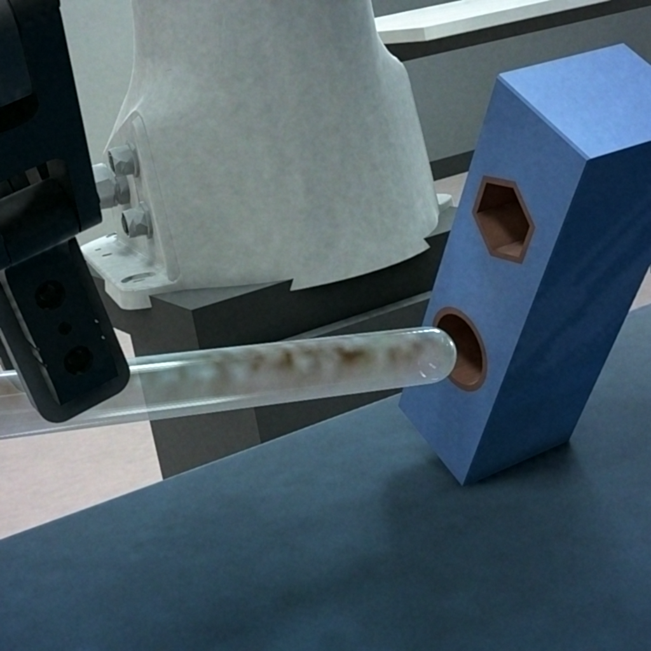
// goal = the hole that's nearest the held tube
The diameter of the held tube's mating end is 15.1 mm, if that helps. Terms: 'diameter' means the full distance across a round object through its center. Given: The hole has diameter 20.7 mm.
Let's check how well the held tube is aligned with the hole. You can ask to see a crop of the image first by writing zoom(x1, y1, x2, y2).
zoom(270, 240, 610, 580)
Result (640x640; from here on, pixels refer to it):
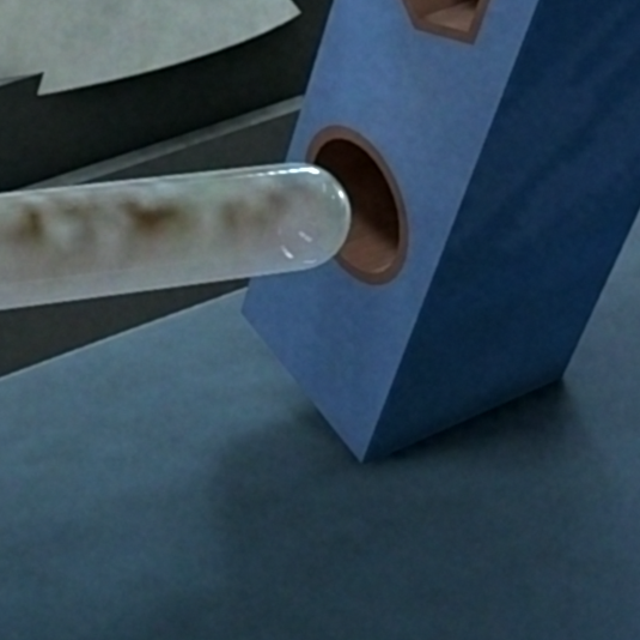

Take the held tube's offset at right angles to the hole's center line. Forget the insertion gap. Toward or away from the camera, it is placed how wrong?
Too much toward the camera

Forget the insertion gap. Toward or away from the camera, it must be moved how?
Away from the camera

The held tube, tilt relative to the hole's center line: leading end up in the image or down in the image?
Down

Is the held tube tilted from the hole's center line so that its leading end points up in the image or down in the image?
Down

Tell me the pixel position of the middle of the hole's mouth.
(354, 205)

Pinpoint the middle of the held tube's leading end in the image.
(340, 211)

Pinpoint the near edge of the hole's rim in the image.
(392, 191)

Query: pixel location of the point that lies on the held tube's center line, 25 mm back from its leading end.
(192, 228)

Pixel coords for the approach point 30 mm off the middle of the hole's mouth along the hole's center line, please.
(187, 268)

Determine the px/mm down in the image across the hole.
6.8

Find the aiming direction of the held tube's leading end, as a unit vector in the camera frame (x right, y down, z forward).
[0.87, -0.09, 0.48]

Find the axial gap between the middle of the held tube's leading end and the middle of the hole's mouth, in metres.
0.0061

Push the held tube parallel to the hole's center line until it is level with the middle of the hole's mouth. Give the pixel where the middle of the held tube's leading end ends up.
(373, 198)

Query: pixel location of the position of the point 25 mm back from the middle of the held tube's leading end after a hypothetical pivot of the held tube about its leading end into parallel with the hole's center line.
(198, 264)

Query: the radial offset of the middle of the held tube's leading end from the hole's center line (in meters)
0.0052
